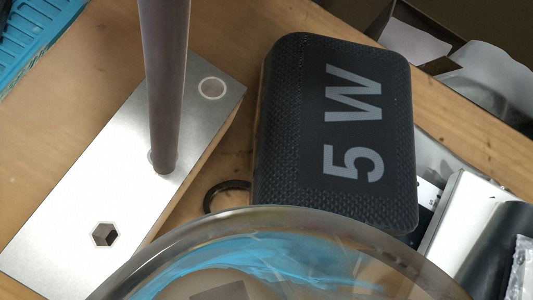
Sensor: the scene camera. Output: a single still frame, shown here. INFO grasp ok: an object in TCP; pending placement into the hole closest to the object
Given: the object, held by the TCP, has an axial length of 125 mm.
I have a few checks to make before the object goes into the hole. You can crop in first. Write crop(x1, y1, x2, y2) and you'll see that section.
crop(110, 130, 210, 230)
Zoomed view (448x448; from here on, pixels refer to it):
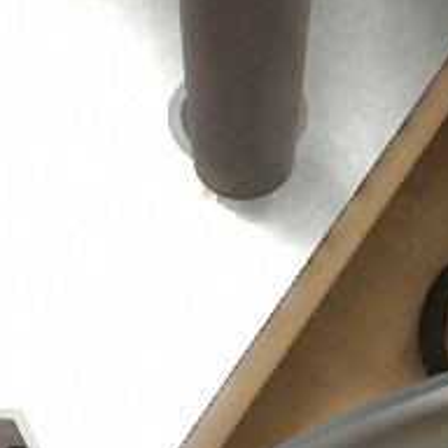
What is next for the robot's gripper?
Tilt the object's top 3.1° down in the image, pivoting on its lower end. Move the object 0.8 mm left and 4.2 mm up in the image. Then push it straight in.
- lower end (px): [244, 161]
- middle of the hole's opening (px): [238, 112]
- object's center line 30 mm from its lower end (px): [244, 34]
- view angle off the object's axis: 15.8°
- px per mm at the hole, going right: 12.7
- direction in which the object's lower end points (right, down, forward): [-0.24, 0.31, 0.92]
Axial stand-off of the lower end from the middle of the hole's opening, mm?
Unclear when looking along the axis: about 0 to 7 mm. A look from the side would help.
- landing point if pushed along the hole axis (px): [244, 164]
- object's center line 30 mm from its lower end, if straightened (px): [243, 58]
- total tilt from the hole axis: 3.1°
